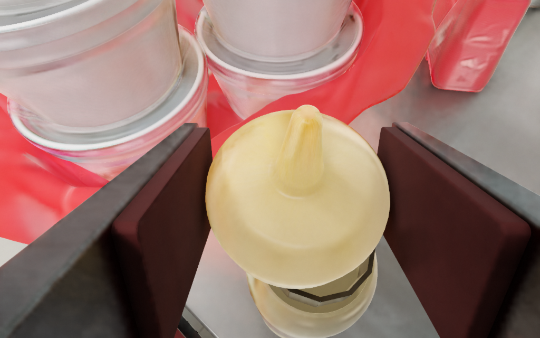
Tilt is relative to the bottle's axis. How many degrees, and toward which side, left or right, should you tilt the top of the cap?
1.8 degrees, left
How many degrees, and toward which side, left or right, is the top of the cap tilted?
1.8 degrees, right
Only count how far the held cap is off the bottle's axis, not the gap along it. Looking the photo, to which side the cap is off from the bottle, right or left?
Left
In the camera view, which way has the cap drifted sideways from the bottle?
To the left
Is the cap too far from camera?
Yes
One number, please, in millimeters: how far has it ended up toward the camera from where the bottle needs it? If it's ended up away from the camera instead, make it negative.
-1 mm
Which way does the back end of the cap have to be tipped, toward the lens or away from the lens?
Away from the lens
